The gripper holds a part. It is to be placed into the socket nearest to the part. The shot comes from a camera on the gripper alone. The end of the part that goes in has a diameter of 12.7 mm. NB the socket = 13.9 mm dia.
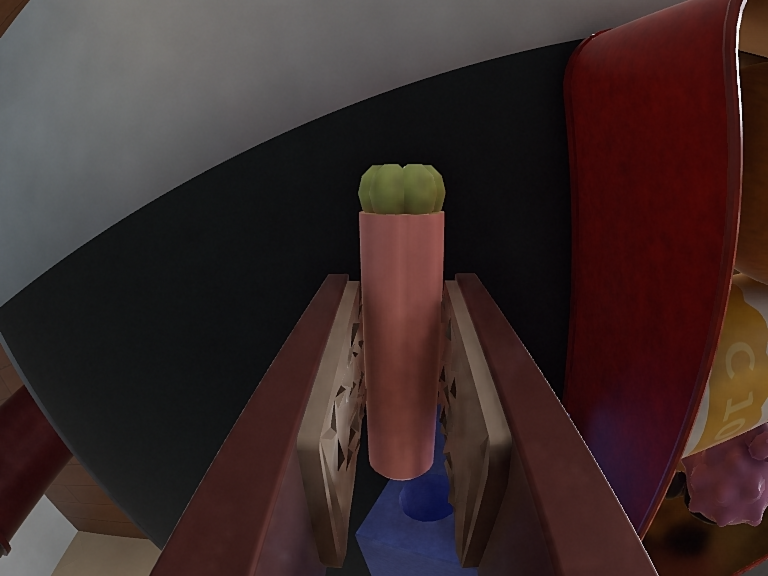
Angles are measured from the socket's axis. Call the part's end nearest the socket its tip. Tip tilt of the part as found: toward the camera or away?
As found, the tip is tilted 6° toward the camera.

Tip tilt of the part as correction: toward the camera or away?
As correction, the tip should be tilted 6° away from the camera.

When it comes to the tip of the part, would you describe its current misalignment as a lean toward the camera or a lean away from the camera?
Toward

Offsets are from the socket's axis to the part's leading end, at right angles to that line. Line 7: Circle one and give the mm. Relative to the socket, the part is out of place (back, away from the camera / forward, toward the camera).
Forward, toward the camera, 2 mm

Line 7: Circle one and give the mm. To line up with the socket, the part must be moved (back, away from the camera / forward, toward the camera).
Back, away from the camera, 2 mm

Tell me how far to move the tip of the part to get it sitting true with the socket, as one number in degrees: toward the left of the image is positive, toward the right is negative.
-8°

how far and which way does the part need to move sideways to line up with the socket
5 mm right

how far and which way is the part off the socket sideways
5 mm left

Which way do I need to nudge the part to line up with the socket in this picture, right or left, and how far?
Right, 5 mm
